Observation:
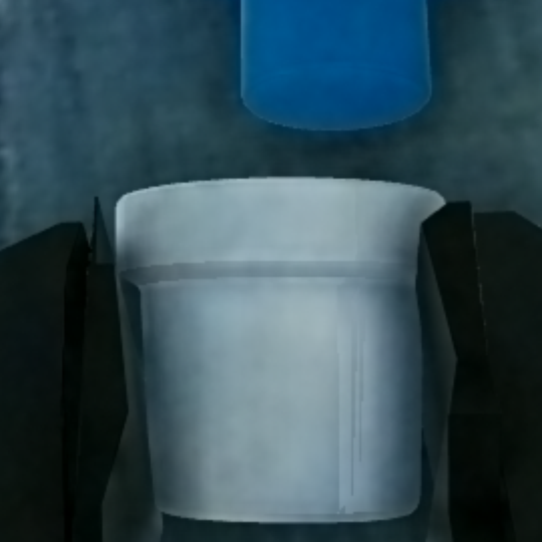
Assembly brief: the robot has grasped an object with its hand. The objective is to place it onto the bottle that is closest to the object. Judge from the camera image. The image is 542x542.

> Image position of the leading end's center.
(279, 198)
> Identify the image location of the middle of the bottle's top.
(336, 101)
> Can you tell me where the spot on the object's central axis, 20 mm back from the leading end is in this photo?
(284, 463)
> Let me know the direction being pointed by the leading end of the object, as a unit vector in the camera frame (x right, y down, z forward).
[0.00, -0.97, 0.23]
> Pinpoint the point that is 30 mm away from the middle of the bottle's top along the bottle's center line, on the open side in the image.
(347, 477)
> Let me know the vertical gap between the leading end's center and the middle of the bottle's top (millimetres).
9.4 mm
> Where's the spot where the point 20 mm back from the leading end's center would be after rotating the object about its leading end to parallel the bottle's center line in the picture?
(283, 461)
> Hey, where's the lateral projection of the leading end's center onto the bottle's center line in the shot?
(339, 211)
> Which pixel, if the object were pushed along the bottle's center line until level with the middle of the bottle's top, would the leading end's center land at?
(277, 86)
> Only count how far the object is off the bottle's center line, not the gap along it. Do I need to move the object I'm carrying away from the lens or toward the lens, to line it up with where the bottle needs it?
I need to move it away from the lens.
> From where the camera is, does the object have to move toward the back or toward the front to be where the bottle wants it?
back
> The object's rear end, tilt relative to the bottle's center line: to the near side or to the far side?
Far side
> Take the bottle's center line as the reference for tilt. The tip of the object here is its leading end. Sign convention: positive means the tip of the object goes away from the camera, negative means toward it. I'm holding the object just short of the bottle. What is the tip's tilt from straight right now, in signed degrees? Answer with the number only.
-10
